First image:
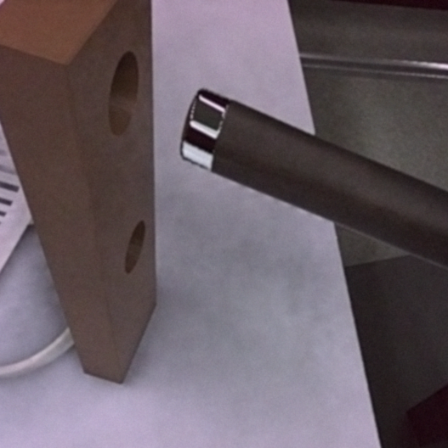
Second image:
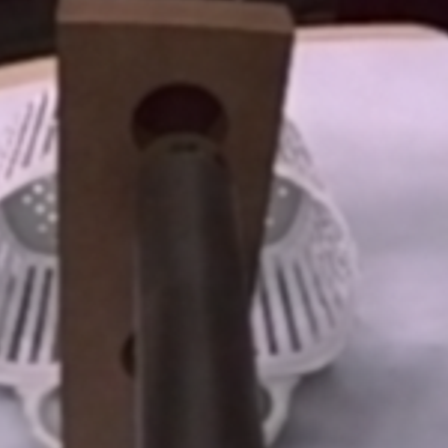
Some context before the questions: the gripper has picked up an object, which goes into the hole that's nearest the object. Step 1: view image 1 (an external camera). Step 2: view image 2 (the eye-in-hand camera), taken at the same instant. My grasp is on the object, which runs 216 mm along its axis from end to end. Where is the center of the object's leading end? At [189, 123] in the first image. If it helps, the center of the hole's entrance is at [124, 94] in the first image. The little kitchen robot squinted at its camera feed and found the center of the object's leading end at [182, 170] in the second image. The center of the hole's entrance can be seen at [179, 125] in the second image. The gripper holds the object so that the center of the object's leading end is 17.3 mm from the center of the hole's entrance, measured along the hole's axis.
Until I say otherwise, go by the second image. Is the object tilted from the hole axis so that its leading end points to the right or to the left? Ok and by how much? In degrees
1 degree right
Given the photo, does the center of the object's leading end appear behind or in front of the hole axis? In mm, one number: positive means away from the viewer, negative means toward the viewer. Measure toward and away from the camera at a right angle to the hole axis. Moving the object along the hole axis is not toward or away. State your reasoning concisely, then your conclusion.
The second image: leading end at [182, 170], hole at [179, 125]
The first image: leading end at [189, 123], hole at [124, 94]
Let g be the gap along the axis, d the offset away from the second image's camera, and s the offset to the right in the second image
s ≈ -0.4 mm
In the second image it looks 9.1 mm out along the axis: 0.41 g + 0.91 d = 9.1
In the first image it looks 16.9 mm out along the axis: 0.95 g + 0.25 d + 0.21 s = 16.9
Solving: g = 17.3 mm, d = 2.2 mm
Final answer: +2.2
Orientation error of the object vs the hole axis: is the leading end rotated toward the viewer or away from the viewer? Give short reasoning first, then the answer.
Leading end at [182, 170]
50 mm back along its center line: [195, 331]
If it were straight, that would be at [197, 312]
The difference has a component of 19.1 px away from the viewer
At about 5.05 px/mm, that's 19.1 / 5.05 = 3.8 mm
Its back end leans asin(3.8 / 50) = 4° that way, so its leading end points toward the viewer
Final answer: toward
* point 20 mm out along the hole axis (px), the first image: [199, 119]
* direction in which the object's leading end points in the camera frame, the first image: [-0.94, -0.33, -0.10]
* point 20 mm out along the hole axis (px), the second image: [184, 166]
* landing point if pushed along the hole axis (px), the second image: [178, 135]
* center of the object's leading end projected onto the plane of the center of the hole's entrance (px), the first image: [124, 102]
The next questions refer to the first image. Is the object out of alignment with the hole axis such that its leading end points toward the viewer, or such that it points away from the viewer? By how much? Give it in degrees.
3 degrees toward
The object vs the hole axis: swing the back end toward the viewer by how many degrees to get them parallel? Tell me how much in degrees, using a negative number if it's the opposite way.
+3
